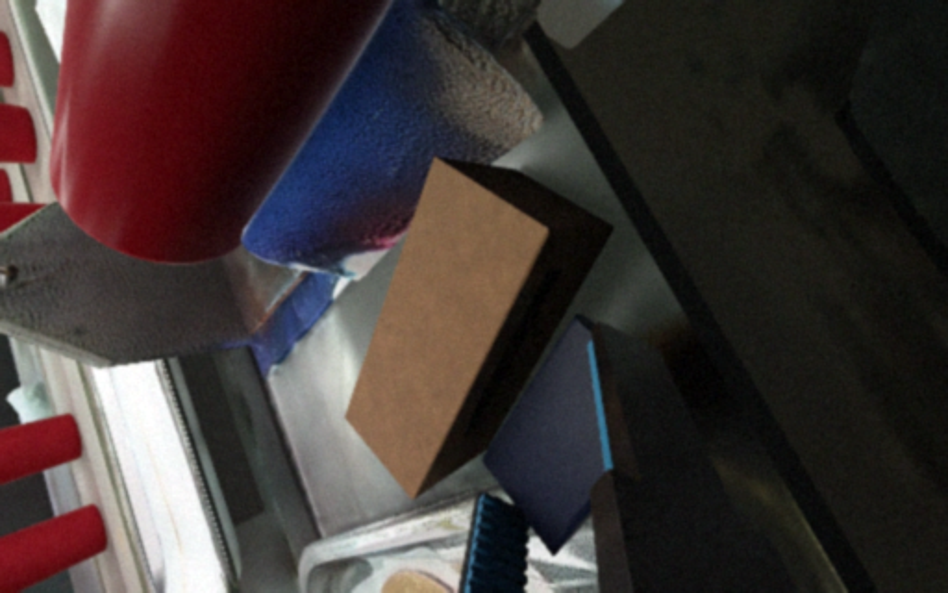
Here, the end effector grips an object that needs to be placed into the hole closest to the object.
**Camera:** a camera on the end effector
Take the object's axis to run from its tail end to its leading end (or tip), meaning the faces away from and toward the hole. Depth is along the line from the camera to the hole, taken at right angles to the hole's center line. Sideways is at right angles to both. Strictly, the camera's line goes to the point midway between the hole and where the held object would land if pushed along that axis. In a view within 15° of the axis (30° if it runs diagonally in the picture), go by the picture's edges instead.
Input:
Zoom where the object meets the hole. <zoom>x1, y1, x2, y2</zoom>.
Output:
<zoom>320, 210, 670, 560</zoom>
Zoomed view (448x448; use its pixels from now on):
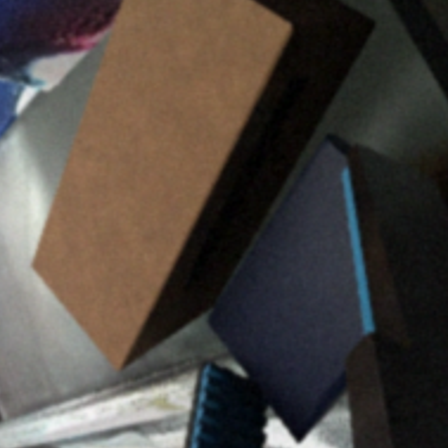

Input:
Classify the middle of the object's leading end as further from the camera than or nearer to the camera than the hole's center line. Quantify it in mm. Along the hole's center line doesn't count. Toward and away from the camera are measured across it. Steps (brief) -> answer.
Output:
Leading end at (261, 236), hole at (236, 197)
Gap along the axis ≈ 8.7 mm
Pushed straight in, it lands at (235, 213)
Its miss has a component of 9.6 px further from the camera
Scale that way ≈ 1.29 px/mm
Offset = 9.6 / 1.29 = 7.4 mm
Final answer: Further, 7.4 mm

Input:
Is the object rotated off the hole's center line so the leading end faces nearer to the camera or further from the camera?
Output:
Further

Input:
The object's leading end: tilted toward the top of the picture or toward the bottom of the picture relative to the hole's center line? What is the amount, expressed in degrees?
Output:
Up, 6 degrees

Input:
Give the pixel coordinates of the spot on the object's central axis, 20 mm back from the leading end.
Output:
(319, 302)

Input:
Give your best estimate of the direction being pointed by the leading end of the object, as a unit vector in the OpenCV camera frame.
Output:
[-0.59, -0.61, 0.53]
